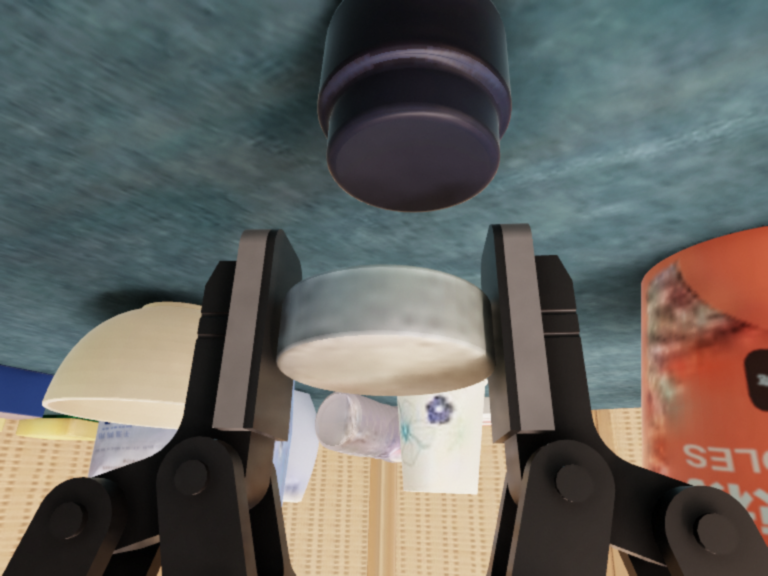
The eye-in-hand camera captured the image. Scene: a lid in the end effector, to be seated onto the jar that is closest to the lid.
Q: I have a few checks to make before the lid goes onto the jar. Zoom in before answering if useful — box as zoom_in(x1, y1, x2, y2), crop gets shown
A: zoom_in(190, 30, 640, 480)
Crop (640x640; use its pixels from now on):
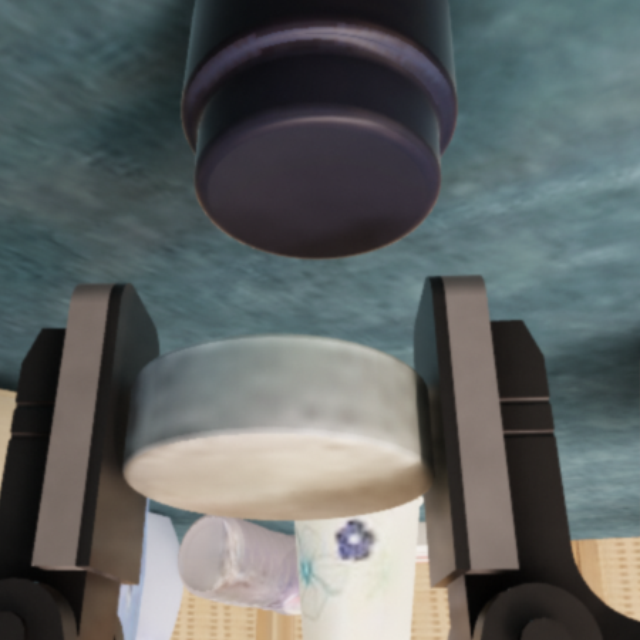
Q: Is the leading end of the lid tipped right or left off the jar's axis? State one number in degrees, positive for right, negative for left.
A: -1
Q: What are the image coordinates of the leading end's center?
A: (279, 398)
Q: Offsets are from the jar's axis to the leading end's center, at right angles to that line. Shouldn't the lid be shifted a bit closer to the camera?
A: Yes
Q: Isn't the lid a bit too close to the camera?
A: No
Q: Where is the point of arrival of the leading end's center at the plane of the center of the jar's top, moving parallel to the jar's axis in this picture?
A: (286, 233)
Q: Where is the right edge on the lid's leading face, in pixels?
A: (426, 400)
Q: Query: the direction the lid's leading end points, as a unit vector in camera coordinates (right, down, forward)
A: [0.02, -0.91, 0.42]
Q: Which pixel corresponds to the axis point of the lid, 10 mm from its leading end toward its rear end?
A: (278, 468)
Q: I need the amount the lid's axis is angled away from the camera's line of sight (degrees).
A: 68
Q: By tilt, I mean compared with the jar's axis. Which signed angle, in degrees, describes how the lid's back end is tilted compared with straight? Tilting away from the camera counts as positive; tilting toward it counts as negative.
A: -3°
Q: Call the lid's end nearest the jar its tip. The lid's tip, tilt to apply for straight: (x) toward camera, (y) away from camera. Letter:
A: x
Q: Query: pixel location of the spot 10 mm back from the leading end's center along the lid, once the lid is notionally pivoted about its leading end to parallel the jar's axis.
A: (276, 469)
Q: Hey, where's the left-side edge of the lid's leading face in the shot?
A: (134, 396)
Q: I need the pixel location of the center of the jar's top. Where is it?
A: (315, 201)
